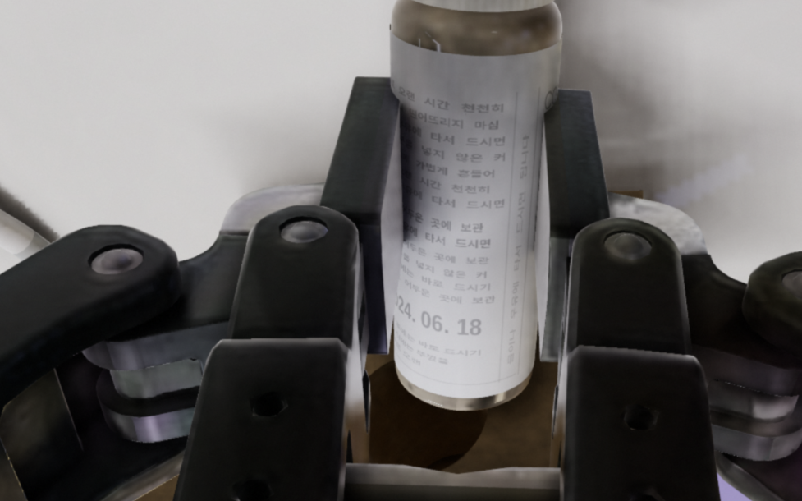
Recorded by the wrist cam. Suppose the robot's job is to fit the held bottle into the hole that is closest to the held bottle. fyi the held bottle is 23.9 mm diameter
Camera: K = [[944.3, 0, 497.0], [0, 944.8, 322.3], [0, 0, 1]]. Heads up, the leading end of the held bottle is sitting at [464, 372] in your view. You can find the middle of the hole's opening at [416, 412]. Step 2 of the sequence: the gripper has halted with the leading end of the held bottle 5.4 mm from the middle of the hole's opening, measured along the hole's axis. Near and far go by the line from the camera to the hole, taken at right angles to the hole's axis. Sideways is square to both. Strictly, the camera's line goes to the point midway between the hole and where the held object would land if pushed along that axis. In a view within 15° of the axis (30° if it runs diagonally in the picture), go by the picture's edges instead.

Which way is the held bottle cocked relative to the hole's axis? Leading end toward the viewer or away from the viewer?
toward
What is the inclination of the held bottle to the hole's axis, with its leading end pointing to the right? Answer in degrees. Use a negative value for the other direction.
-18
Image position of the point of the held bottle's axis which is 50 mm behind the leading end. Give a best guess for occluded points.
[474, 92]
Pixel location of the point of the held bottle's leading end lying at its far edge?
[442, 336]
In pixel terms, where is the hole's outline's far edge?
[396, 358]
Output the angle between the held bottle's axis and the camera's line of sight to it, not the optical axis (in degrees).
54°
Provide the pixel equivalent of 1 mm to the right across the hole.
5.7
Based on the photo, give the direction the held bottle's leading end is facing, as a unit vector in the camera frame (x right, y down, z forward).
[-0.05, 0.83, 0.55]
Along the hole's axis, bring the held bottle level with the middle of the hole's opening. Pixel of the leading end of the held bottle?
[470, 389]
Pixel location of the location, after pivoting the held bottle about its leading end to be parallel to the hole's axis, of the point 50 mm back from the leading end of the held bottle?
[389, 163]
